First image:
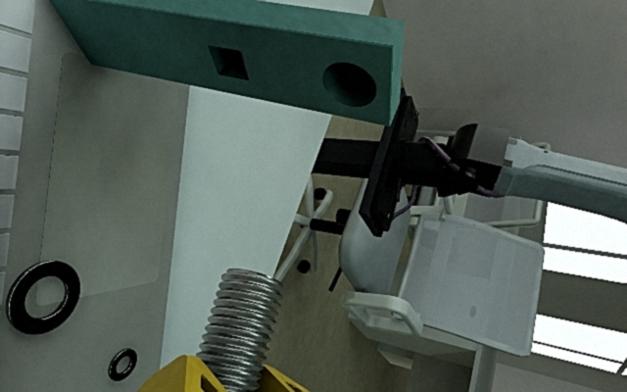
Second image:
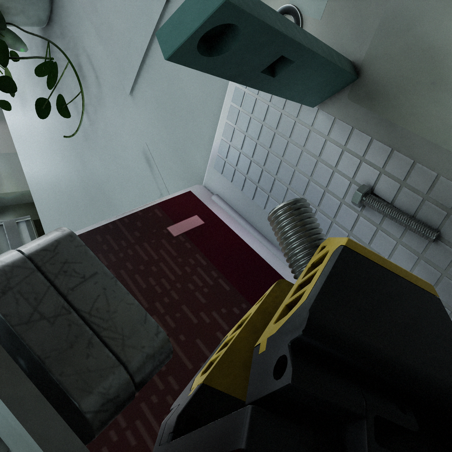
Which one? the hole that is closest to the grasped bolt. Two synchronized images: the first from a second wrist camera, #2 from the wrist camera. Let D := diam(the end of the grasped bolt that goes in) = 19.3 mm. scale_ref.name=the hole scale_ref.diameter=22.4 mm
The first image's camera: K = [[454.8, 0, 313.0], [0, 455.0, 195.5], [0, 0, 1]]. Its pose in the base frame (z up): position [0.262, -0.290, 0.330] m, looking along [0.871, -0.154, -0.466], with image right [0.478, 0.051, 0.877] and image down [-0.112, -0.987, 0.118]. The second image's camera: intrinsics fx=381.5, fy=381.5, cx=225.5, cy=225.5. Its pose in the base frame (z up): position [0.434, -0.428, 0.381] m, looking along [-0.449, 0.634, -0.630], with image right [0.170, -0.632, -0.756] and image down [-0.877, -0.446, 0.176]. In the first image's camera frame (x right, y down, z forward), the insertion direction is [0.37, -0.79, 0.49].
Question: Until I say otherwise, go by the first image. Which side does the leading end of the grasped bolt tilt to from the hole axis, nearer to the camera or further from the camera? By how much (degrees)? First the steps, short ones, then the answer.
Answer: Leading end at [256, 278]
20 mm back along its center line: [236, 345]
If it were straight, that would be at [225, 341]
The difference has a component of 0.9 px further from the camera
At about 0.6 px/mm, that's 0.9 / 0.6 = 1.5 mm
Its rear end leans asin(1.5 / 20) = 4° that way, so its leading end points nearer to the camera
=> 4° nearer

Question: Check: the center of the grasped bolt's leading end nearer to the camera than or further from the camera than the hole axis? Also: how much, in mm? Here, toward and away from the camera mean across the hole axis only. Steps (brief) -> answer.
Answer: The first image: leading end at [256, 278], hole at [349, 85]
The second image: leading end at [286, 207], hole at [219, 41]
Let g be the gap along the axis, d the offset away from the first image's camera, and s the offset to the right in the first image
s ≈ 0.3 mm
In the first image it looks 62.3 mm out along the axis: 0.72 g + 0.69 d = 62.3
In the second image it looks 0.5 mm across the axis (right is positive): 0.99 d - 0.11 s = 0.5
Solving: g = 86.0 mm, d = 0.5 mm
=> 0.5 mm further

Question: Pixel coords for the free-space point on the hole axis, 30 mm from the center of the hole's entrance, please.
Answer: [321, 141]

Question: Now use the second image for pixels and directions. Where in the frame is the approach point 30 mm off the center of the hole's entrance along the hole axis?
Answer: [241, 97]

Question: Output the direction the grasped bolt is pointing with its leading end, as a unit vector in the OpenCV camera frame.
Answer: [-0.35, -0.88, 0.32]

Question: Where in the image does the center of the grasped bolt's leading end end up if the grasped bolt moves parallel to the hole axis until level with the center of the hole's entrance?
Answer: [220, 40]

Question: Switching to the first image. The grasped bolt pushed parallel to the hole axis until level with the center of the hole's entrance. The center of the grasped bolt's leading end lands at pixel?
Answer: [349, 86]
